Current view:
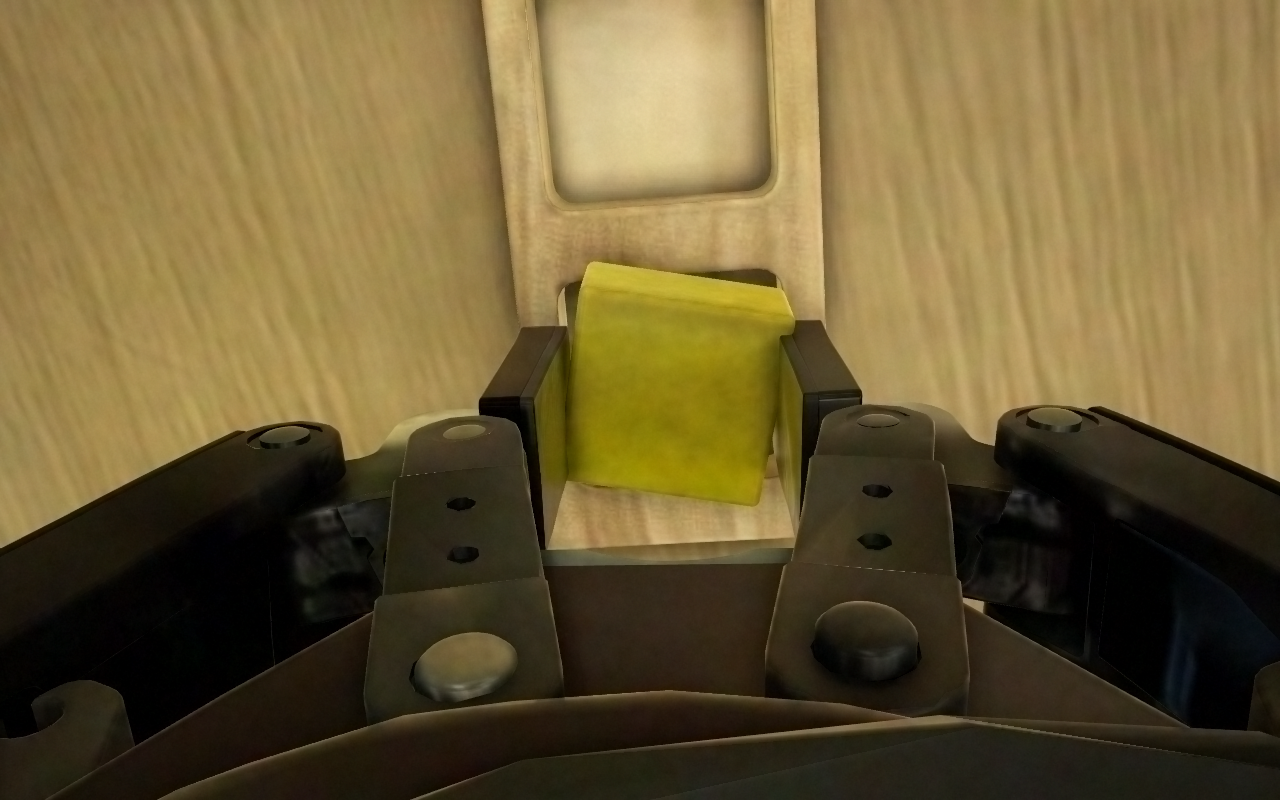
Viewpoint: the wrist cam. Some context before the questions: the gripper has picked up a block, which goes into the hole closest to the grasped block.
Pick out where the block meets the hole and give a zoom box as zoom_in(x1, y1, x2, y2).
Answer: zoom_in(440, 110, 900, 570)
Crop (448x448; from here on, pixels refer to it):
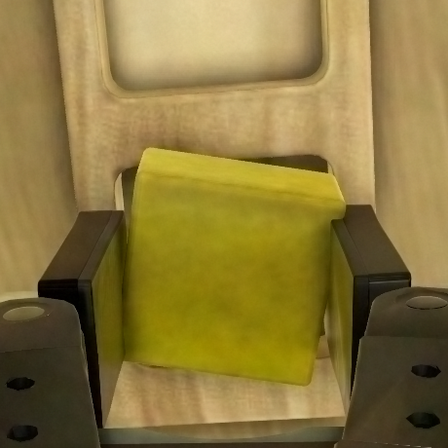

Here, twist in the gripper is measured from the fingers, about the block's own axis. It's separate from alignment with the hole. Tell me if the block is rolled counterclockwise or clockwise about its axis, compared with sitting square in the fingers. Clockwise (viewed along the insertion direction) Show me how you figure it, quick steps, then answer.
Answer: Across its leading end, its midline runs from (133, 235) to (319, 261)
Square in the fingers, that would run from (132, 250) to (320, 246)
So it's rolled about 10° clockwise
So: Clockwise

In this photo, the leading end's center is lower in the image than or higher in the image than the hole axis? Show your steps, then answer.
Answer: Leading end at (226, 248), hole at (230, 264)
Gap along the axis ≈ 15.6 mm
Pushed straight in, it lands at (226, 226)
Its miss has a component of 38.2 px up in the image
Scale that way ≈ 5.33 px/mm
Offset = 38.2 / 5.33 = 7.2 mm
So: Higher

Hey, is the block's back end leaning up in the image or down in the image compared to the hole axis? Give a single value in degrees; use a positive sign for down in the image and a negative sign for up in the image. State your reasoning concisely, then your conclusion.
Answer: Leading end at (226, 248)
10 mm back along its center line: (226, 268)
If it were straight, that would be at (225, 264)
The difference has a component of 3.9 px down in the image
At about 6.13 px/mm, that's 3.9 / 6.13 = 0.6 mm
Its back end leans asin(0.6 / 10) = 3° that way, so its leading end points up in the image
So: 3

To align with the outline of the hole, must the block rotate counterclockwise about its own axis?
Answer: Yes

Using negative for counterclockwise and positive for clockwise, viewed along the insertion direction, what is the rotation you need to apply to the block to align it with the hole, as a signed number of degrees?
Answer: -12°

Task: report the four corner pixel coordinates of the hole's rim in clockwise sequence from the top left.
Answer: (111, 167), (336, 152), (342, 357), (131, 369)

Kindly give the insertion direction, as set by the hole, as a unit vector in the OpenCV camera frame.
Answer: [0.04, -0.29, 0.96]

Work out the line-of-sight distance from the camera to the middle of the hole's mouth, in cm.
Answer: 18.8 cm

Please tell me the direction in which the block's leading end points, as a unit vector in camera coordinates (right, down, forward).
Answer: [0.03, -0.35, 0.94]

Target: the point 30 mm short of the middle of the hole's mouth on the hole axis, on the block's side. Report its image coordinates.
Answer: (229, 316)

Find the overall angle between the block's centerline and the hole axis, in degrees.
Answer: 4
